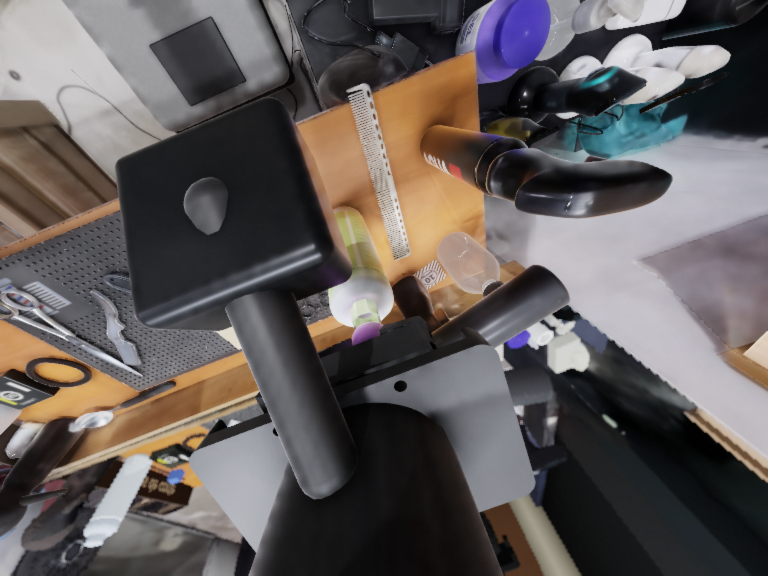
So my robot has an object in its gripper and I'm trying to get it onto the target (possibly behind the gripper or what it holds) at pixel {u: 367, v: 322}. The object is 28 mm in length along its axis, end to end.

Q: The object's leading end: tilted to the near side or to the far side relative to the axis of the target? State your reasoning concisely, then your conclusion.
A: Leading end at (370, 335)
10 mm back along its center line: (372, 344)
If it were straight, that would be at (372, 346)
The difference has a component of 1.2 px to the near side
At about 0.91 px/mm, that's 1.2 / 0.91 = 1.3 mm
Its back end leans asin(1.3 / 10) = 7° that way, so its leading end points to the far side
=> far side
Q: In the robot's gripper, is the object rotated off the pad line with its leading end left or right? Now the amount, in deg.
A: Unclear from this view: probably between 57 deg left and 19 deg right. I'd look again from closer, or from another side.
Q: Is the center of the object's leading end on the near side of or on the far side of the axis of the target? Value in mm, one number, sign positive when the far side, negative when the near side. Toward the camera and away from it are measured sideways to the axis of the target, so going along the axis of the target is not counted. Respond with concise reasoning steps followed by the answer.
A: Leading end at (370, 335), target at (367, 322)
Gap along the axis ≈ 5.8 mm
Pushed straight on, it lands at (369, 330)
Its miss has a component of 8.2 px to the far side
Scale that way ≈ 0.93 px/mm
Offset = 8.2 / 0.93 = 8.8 mm
=> +8.8
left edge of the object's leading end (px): (352, 340)
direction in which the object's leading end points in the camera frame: [-0.17, -0.48, 0.86]
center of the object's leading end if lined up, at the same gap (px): (368, 327)
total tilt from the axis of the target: 7 deg
